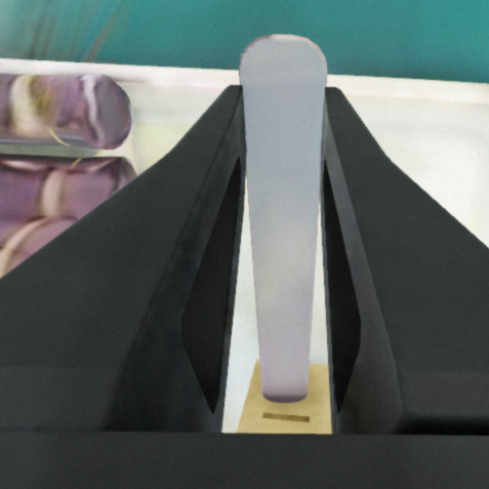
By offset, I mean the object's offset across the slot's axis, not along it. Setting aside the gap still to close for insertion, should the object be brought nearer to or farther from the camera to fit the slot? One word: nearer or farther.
nearer
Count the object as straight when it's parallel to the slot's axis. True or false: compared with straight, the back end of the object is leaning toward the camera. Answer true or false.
true
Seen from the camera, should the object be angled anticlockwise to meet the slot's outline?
No
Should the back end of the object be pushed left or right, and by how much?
Left, 3.8°
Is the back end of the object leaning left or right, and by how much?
Right, 3.8°
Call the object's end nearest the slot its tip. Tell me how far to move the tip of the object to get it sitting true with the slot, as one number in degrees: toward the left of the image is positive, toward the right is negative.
-3.8°
